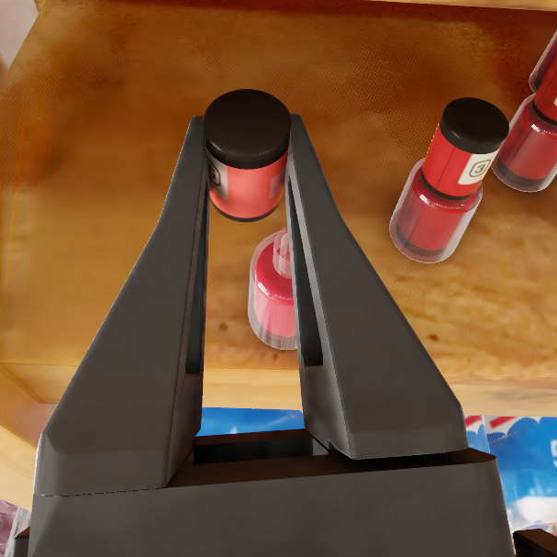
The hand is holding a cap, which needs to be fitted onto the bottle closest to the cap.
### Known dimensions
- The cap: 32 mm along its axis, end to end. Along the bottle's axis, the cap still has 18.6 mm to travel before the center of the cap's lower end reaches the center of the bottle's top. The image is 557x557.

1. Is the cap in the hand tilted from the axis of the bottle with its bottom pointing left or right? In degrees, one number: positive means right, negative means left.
-1
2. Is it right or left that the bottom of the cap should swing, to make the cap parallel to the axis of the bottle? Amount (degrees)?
right, 1 deg
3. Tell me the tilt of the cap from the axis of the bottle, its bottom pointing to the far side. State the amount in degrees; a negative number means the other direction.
+3
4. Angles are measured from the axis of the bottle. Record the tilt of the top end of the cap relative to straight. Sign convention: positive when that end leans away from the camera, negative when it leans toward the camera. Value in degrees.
-3°
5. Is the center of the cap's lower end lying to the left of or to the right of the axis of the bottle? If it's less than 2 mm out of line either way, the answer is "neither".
left
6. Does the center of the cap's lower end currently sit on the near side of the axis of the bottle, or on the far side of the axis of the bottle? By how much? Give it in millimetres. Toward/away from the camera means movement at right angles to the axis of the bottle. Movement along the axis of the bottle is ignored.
far side, 6.1 mm
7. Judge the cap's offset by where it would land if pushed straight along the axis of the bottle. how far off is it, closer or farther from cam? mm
farther, 6.1 mm
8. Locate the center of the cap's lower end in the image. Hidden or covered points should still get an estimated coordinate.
(246,189)
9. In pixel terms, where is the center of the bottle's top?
(294,243)
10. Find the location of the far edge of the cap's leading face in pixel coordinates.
(248,159)
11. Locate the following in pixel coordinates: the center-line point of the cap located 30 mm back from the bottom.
(247,124)
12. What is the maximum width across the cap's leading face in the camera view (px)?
74 px
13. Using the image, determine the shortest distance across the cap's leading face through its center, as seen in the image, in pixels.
62 px
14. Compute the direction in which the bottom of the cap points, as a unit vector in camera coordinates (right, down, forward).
[-0.08, 0.61, 0.79]
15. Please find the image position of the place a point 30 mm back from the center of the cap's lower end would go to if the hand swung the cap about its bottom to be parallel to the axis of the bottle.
(245,118)
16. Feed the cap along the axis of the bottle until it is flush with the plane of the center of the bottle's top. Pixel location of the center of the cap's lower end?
(246,224)
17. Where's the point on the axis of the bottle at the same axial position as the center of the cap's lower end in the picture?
(299,209)
